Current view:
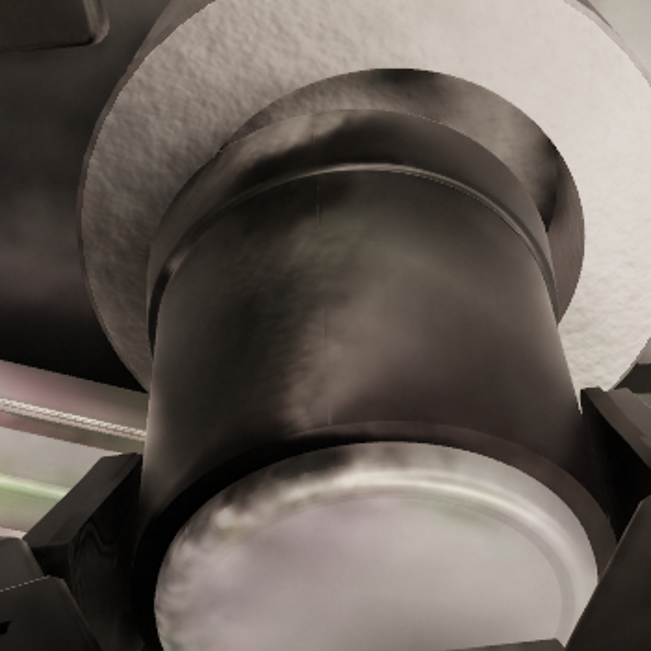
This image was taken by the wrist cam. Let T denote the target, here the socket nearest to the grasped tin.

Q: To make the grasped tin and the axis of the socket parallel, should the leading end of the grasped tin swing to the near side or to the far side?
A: far side
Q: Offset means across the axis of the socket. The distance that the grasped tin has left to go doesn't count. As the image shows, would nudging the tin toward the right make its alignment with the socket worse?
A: No
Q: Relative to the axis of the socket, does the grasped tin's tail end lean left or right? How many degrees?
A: right, 1.5°
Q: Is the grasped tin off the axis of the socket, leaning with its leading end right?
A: no
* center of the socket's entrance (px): (386,259)
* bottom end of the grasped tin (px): (351,289)
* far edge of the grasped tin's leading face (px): (359,434)
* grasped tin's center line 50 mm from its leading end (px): (364,490)
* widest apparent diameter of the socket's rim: 400 px
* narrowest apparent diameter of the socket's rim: 344 px
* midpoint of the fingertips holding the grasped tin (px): (369,475)
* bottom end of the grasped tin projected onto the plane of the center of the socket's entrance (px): (350,264)
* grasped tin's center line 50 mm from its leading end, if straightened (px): (354,475)
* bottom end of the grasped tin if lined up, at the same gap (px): (388,283)
